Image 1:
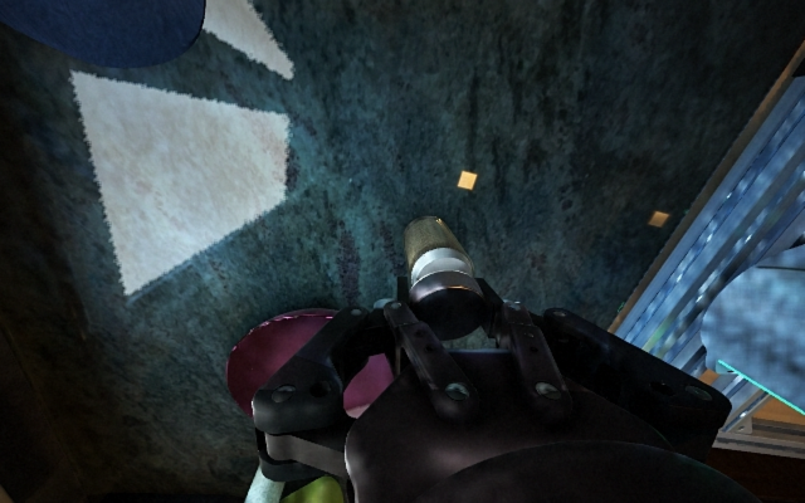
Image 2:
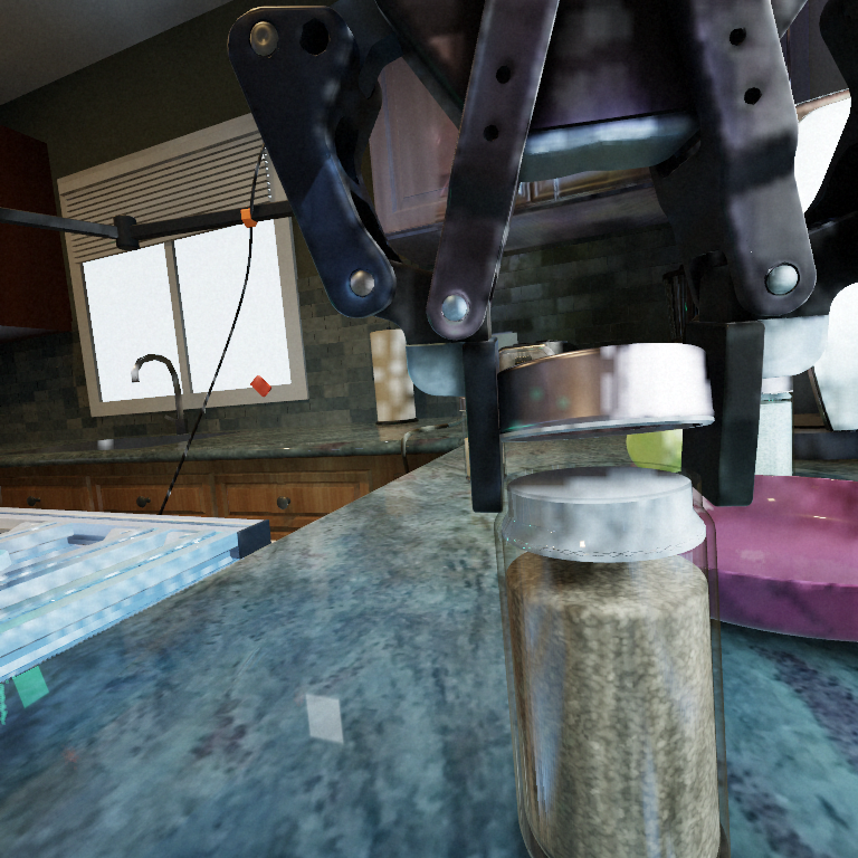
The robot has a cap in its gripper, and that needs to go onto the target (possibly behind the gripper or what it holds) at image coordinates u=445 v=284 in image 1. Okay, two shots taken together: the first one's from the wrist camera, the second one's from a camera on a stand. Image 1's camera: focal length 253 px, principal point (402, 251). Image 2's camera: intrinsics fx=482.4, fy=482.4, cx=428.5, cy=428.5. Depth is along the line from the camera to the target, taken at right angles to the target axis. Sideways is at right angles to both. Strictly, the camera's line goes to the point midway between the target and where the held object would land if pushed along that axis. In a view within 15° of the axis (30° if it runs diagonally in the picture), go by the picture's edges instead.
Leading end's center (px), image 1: (443, 298)
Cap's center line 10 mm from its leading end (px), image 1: (446, 311)
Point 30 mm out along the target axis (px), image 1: (456, 314)
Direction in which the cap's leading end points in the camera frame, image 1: [-0.06, -0.55, 0.83]
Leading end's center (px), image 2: (598, 433)
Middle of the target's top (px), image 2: (593, 476)
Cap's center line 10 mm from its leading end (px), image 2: (594, 388)
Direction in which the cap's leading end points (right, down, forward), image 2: [0.07, 0.99, -0.08]
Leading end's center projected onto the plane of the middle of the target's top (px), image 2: (600, 471)
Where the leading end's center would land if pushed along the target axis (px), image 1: (440, 291)
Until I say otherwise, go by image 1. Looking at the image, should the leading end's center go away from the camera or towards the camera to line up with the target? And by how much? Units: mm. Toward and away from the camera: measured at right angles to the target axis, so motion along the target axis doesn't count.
3.7 mm towards
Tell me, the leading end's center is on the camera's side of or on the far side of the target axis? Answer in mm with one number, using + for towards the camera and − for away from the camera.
-3.7
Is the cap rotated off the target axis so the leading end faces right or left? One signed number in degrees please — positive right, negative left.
3
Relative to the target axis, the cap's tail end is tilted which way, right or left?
Left
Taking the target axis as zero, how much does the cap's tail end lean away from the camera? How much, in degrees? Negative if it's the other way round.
9
